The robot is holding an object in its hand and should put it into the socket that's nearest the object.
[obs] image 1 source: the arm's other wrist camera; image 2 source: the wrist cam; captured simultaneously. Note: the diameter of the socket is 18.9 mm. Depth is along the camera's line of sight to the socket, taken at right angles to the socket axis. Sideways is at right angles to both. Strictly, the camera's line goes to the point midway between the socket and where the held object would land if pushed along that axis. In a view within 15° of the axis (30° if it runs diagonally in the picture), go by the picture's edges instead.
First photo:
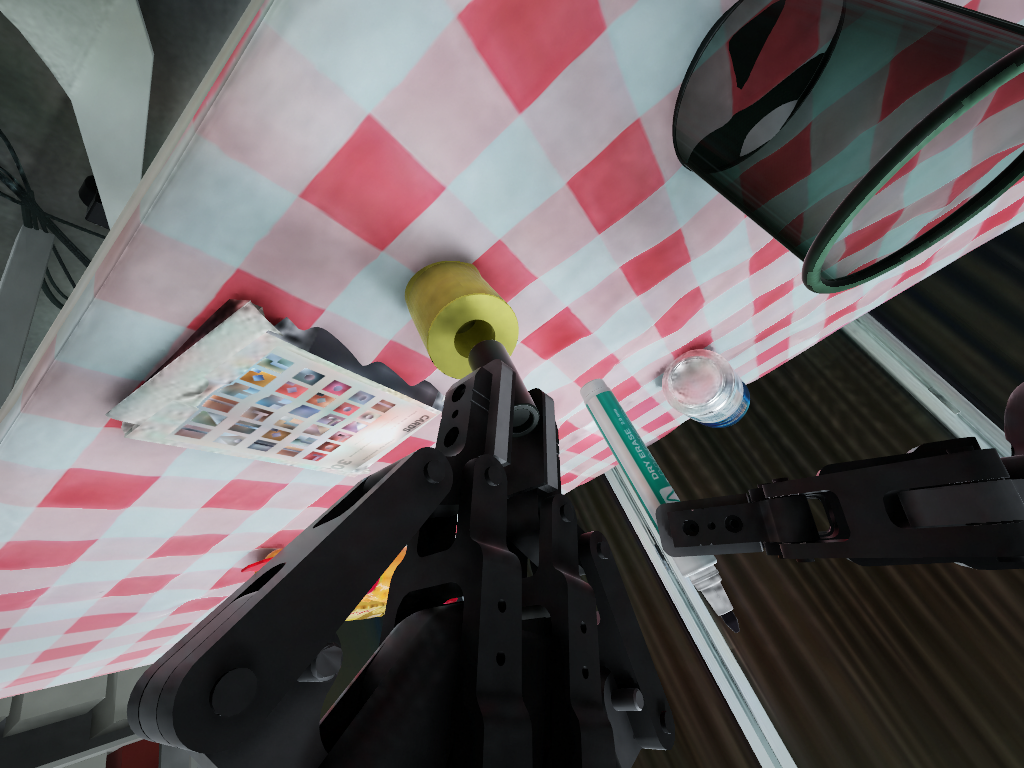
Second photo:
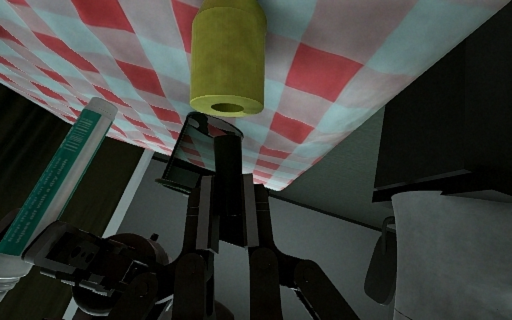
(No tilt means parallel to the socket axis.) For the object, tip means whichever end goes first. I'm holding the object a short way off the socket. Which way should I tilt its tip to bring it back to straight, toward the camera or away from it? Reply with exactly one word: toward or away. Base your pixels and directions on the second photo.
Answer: toward
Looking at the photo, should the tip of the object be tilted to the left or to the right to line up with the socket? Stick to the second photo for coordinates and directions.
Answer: To the right.
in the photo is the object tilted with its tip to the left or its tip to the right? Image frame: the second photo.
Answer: left
